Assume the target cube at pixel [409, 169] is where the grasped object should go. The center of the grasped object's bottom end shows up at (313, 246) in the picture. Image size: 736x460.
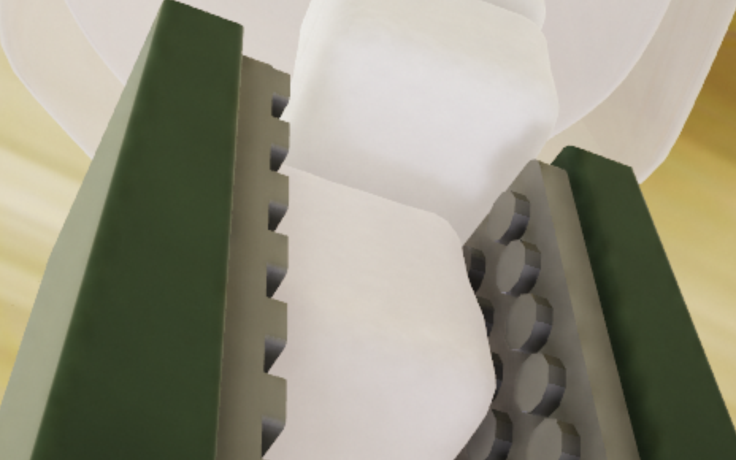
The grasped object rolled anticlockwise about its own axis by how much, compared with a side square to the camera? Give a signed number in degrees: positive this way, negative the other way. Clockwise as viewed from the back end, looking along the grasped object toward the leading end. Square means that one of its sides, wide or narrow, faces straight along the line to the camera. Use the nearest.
-29.1

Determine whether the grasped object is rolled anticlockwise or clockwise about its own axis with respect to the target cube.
clockwise

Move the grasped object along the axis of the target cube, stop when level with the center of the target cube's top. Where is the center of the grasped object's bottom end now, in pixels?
(316, 210)

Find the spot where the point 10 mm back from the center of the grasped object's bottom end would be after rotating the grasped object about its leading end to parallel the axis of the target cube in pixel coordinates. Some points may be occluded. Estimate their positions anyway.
(304, 356)

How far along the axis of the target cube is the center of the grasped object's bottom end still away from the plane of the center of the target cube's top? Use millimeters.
3.8 mm

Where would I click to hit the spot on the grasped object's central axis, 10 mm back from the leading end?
(325, 353)

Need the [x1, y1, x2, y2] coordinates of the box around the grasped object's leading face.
[168, 135, 462, 342]

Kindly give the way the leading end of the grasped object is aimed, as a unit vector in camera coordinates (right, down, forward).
[-0.06, -0.55, 0.83]

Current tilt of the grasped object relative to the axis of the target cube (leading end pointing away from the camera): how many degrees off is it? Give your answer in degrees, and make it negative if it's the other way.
1.4

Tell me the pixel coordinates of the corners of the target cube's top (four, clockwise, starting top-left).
(346, 37), (566, 118), (463, 283), (263, 216)

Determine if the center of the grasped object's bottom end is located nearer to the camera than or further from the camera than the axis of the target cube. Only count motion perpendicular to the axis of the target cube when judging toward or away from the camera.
further
